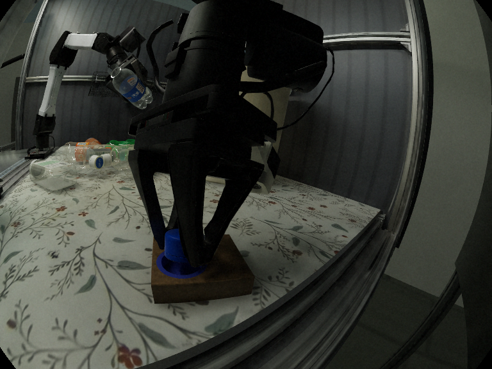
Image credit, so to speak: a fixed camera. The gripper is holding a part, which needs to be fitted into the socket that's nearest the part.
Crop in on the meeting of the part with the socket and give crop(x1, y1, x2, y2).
crop(130, 210, 230, 310)
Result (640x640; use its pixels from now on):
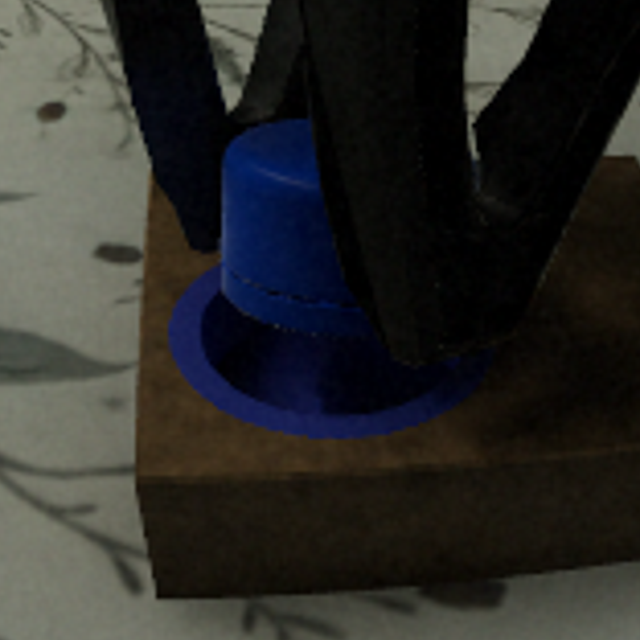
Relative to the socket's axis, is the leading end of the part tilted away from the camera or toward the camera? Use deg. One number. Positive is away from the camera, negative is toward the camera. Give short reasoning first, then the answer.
If it were straight, the part would be seen about 54° from end-on
It's seen about 69° from end-on
Its back end leans 69 - 54 = 15° away from the camera, so its leading end points toward the camera
So: -15
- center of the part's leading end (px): (349, 288)
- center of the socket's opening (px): (331, 329)
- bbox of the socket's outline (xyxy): [199, 255, 464, 415]
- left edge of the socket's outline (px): (199, 325)
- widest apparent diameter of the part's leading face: 256 px
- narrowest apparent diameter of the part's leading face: 93 px
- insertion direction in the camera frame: [-0.13, 0.96, 0.25]
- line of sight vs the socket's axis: 53°
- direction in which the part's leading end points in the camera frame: [-0.08, 1.00, 0.01]
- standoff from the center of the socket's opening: 6.4 mm
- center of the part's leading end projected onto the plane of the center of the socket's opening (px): (350, 331)
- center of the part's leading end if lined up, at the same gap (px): (330, 286)
